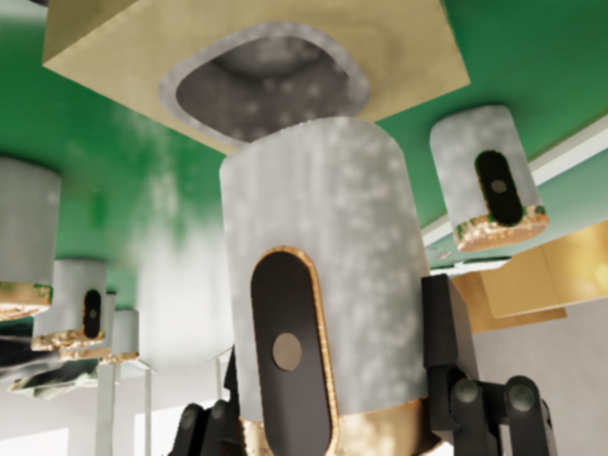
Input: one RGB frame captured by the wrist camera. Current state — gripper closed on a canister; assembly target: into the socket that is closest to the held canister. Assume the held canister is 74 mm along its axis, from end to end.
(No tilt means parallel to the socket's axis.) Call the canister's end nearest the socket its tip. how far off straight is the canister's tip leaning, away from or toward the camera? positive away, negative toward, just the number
-4°
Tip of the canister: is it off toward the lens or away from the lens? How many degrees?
Toward the lens, 4°
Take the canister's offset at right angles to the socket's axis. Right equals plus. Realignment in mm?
-11 mm
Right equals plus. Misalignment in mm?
11 mm
